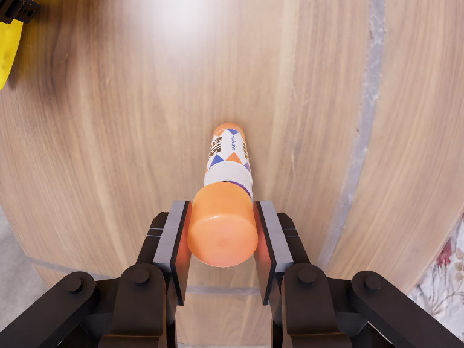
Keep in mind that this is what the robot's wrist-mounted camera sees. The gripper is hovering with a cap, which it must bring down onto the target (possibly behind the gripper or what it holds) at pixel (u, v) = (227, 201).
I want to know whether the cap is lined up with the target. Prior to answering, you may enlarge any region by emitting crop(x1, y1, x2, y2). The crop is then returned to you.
crop(170, 140, 290, 260)
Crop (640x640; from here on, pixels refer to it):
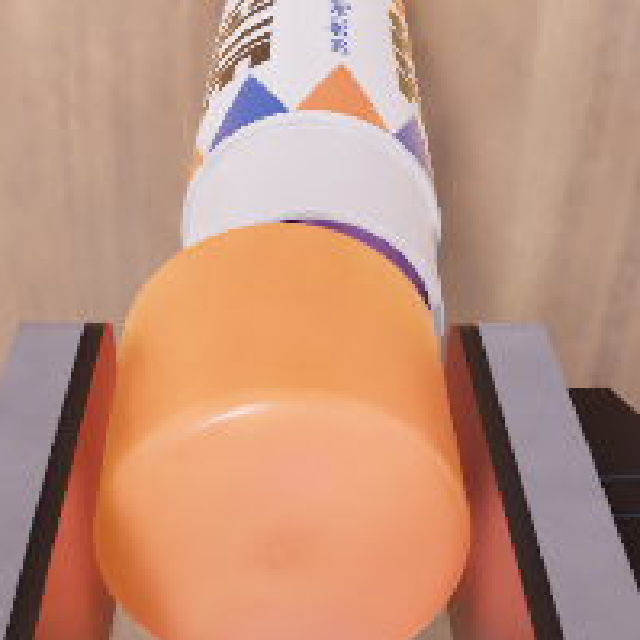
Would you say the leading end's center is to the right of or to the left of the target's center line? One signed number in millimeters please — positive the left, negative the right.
2.6
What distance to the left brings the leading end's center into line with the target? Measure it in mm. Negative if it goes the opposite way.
-2.6
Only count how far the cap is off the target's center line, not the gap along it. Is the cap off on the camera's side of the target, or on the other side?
the camera's side
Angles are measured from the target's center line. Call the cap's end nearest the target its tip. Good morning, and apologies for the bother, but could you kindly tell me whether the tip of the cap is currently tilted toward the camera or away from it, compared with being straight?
Away
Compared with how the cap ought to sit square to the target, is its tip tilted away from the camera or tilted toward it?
Away from the camera
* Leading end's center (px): (279, 365)
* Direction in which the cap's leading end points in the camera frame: [-0.05, -0.40, 0.91]
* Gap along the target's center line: 9.0 mm
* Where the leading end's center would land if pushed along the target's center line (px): (281, 307)
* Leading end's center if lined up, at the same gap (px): (308, 386)
